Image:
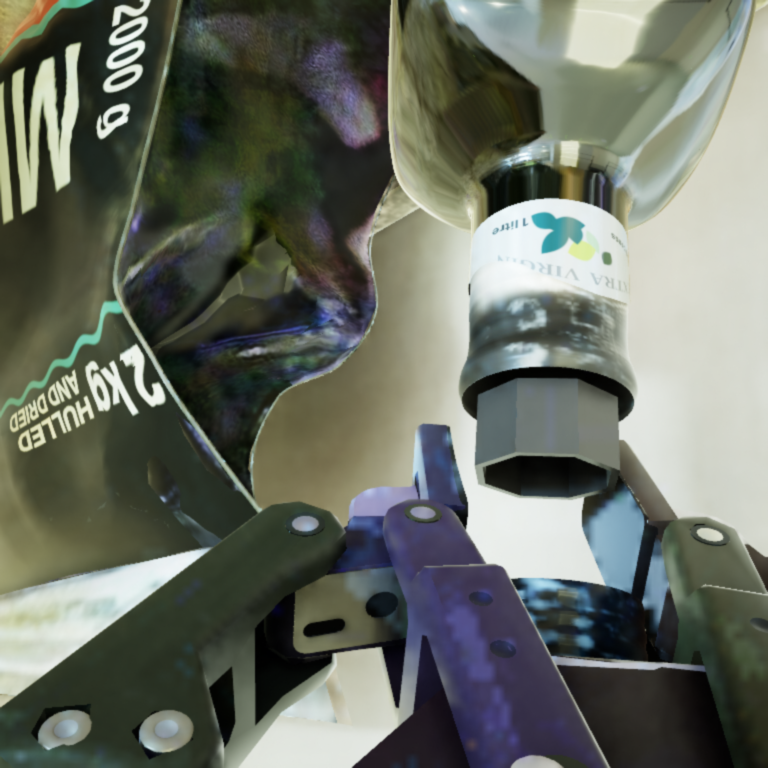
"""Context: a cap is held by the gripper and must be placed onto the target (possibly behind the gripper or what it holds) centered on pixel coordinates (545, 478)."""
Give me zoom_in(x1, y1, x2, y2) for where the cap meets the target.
zoom_in(370, 390, 700, 720)
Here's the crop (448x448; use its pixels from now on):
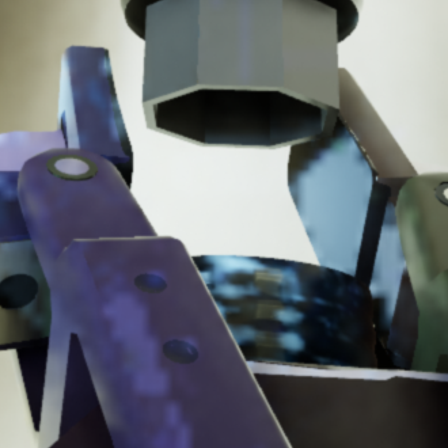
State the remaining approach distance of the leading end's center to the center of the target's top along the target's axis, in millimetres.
22.3 mm
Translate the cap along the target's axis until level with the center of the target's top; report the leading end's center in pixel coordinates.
(239, 121)
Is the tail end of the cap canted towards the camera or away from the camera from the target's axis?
towards
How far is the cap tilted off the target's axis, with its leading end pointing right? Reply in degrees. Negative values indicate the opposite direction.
-1.2
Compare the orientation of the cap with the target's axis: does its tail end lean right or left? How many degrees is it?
right, 1.2°
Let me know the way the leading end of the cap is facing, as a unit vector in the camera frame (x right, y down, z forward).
[0.09, -0.87, 0.48]
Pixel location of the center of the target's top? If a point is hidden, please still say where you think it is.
(238, 119)
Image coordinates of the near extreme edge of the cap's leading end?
(237, 254)
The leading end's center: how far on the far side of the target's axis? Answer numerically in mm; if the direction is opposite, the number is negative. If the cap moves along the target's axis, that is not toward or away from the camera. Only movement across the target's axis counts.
+0.9
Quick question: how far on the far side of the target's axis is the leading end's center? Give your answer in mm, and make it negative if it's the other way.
+0.9
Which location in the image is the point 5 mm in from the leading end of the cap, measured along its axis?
(238, 331)
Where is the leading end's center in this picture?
(237, 290)
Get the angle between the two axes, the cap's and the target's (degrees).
3.7°
